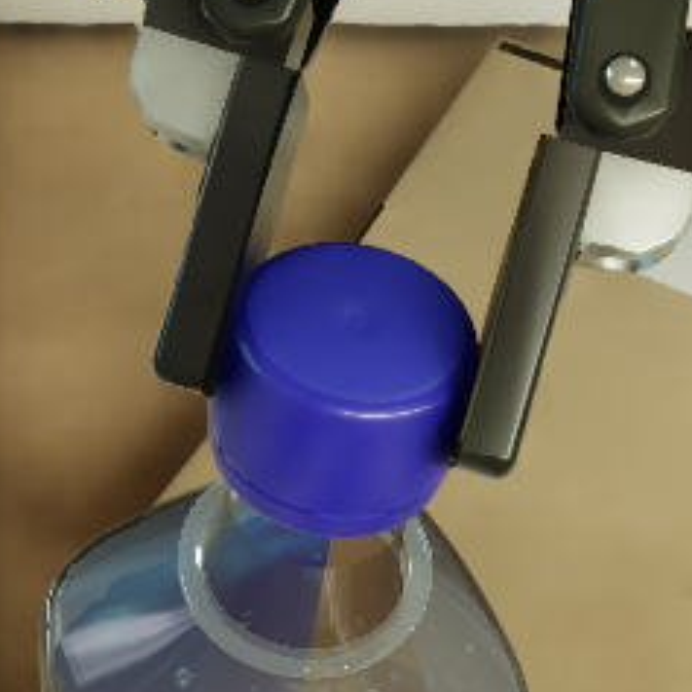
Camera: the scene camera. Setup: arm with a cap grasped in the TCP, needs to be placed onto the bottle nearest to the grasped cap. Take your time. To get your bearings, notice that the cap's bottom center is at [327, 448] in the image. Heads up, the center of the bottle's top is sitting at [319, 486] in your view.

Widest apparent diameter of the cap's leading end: 241 px
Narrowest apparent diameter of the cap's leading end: 176 px
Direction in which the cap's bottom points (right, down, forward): [-0.15, 0.62, 0.77]
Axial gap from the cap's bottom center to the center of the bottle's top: 4.5 mm
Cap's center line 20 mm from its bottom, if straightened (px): [344, 352]
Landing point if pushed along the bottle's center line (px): [323, 468]

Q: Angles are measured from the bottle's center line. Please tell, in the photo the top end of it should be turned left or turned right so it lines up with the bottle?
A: left

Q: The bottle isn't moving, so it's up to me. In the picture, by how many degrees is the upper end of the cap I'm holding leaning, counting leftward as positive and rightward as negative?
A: -2°

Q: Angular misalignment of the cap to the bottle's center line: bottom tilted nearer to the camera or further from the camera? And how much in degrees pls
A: Nearer, 10°

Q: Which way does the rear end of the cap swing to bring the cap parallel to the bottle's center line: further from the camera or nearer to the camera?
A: Nearer

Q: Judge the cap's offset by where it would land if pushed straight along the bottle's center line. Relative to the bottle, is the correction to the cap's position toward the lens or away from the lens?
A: Toward the lens

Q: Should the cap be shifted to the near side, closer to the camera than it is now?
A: Yes
